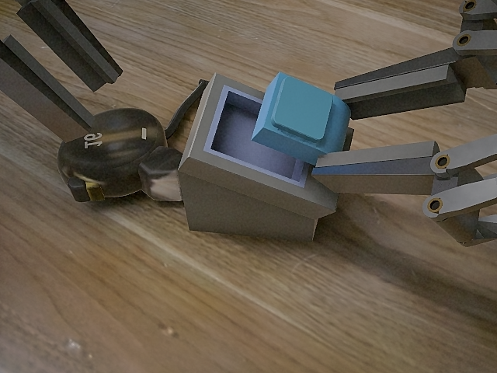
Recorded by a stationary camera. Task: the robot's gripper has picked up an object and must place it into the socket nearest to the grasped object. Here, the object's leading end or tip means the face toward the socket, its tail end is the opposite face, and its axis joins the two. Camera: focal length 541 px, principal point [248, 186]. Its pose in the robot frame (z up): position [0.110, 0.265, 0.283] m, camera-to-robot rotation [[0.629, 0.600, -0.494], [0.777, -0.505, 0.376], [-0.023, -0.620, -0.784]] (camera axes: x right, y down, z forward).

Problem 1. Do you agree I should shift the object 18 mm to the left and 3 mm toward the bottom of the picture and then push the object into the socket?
Yes. It's already straight, so go ahead.
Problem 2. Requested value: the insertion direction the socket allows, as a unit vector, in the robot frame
[-0.52, 0.00, -0.85]
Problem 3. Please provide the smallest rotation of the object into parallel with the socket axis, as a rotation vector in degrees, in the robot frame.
[0, 2, 0]
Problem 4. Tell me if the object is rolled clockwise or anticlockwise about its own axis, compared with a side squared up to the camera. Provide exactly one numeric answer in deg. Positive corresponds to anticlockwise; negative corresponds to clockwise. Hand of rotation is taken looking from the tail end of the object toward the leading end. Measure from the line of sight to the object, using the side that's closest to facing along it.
30
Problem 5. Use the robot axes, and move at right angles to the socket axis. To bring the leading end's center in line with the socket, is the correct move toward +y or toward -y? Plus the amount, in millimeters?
-y, 17 mm
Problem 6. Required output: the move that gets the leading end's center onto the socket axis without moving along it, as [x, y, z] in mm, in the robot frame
[-6.7, -16.9, 4.0]
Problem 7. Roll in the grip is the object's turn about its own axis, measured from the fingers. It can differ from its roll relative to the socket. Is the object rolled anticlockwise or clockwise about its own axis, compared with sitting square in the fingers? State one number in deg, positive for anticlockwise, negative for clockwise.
0
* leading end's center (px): [300, 130]
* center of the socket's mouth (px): [264, 136]
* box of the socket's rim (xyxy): [210, 90, 313, 182]
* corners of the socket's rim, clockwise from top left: [228, 90], [313, 124], [299, 182], [210, 148]
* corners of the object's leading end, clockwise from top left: [266, 87], [346, 120], [334, 173], [250, 140]
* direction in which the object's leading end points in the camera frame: [-0.29, 0.24, 0.92]
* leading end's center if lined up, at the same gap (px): [267, 133]
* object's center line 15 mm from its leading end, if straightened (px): [312, 120]
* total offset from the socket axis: 19 mm
